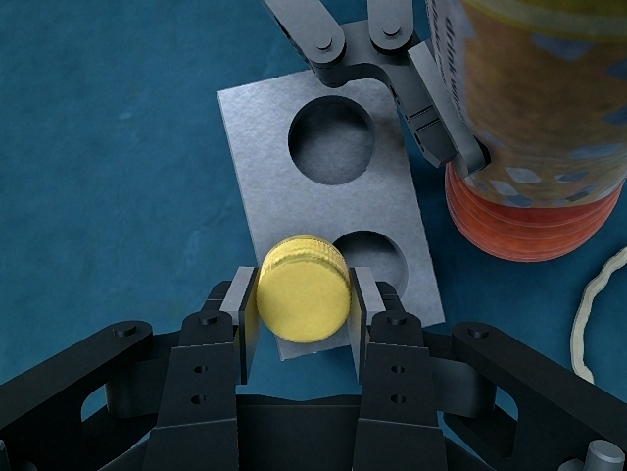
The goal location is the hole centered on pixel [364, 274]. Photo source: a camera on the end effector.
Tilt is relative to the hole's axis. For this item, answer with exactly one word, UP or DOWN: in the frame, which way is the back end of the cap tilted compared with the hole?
DOWN

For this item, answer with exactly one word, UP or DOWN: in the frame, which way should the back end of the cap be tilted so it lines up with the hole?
UP

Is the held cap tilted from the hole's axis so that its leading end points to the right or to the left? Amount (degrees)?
0°
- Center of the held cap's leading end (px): [304, 277]
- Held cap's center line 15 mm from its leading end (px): [304, 294]
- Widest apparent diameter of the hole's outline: 89 px
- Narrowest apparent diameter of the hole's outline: 88 px
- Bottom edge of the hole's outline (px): [363, 318]
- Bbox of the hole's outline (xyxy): [319, 230, 408, 318]
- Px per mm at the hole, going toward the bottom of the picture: 2.7
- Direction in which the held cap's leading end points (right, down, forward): [-0.01, -0.29, 0.96]

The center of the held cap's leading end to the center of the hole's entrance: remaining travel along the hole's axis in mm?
Hard to tell from nearly end-on: probably 6 to 25 mm. A side view would help.
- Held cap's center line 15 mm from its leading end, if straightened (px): [303, 282]
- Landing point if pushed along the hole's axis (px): [304, 273]
